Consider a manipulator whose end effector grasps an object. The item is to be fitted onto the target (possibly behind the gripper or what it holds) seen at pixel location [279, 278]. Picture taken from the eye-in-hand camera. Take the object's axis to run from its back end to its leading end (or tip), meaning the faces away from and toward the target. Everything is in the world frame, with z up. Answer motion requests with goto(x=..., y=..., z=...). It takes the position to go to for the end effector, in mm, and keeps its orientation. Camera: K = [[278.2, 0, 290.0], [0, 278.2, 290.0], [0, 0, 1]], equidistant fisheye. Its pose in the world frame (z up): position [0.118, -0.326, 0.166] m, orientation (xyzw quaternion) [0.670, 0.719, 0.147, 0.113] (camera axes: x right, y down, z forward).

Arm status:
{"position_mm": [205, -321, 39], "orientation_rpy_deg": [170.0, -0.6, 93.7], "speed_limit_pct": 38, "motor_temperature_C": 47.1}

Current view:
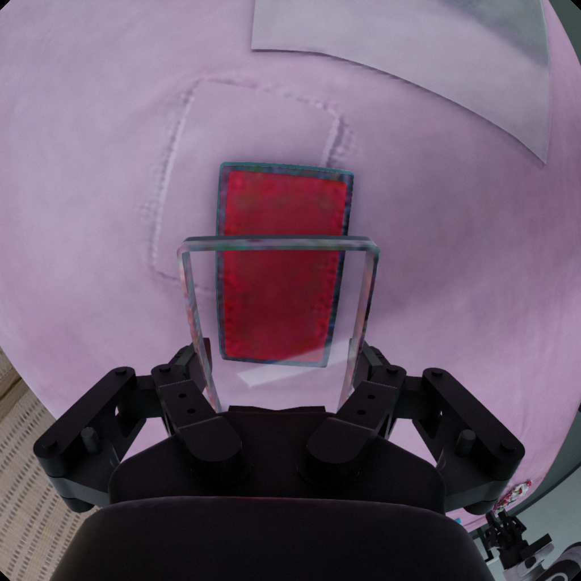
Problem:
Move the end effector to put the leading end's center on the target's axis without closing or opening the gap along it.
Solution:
goto(x=174, y=-322, z=39)

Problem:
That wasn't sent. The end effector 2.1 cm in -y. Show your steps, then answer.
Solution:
Now at [205, -321, 39]
Move by [0, -21, 0]
x: 205 + 0 = 205
y: -321 - 21 = -342
z: 39 + 0 = 39
So: goto(x=205, y=-342, z=39)
